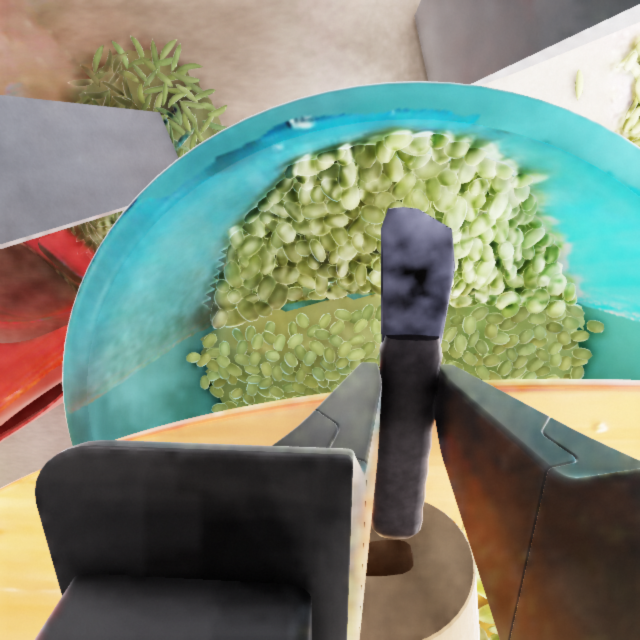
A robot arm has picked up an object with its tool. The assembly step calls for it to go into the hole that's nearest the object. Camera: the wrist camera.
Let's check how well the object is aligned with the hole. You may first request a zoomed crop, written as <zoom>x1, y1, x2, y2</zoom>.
<zoom>290, 370, 540, 620</zoom>
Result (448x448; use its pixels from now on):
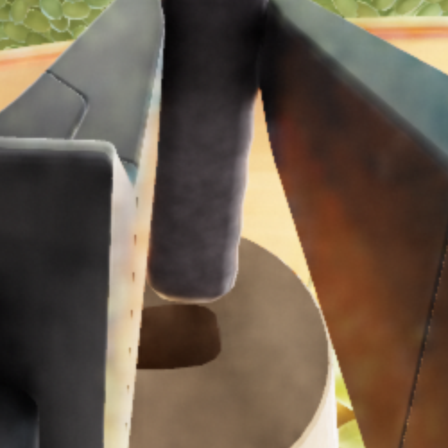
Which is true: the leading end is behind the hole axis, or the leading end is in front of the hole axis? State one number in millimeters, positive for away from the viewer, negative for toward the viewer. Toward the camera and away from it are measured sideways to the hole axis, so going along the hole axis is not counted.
1.4
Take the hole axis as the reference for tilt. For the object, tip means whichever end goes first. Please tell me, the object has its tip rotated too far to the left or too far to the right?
Too far to the left.
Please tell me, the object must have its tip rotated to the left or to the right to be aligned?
To the right.
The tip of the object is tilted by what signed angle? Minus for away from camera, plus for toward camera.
-2°
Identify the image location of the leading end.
(186, 291)
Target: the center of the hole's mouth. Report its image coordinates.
(167, 335)
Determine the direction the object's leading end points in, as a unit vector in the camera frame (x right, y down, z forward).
[-0.01, 0.92, 0.39]
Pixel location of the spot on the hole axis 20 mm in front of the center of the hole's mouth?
(151, 238)
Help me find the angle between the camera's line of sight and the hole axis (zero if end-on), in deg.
40°
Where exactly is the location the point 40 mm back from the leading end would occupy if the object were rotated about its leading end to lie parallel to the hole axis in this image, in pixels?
(154, 74)
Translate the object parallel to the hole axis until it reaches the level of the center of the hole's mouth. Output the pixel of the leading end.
(191, 325)
